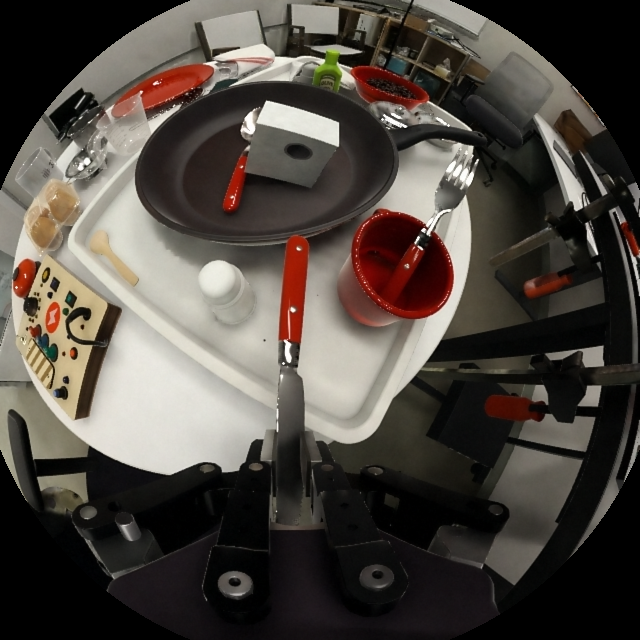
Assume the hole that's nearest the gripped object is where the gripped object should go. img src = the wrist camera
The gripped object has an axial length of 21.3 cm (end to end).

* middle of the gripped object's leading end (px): (298, 237)
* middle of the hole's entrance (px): (298, 151)
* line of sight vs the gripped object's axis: 44°
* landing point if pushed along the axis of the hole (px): (308, 152)
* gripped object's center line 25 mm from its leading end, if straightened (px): (295, 266)
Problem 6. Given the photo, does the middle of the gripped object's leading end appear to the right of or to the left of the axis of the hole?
right
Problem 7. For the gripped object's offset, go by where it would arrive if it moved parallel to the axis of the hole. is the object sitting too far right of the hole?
yes
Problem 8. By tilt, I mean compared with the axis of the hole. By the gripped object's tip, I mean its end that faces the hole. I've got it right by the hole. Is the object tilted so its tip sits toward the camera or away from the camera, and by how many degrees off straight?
Tip away from the camera, 15°
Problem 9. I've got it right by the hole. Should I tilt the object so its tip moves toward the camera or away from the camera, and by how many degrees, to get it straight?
Tip toward the camera, 15°
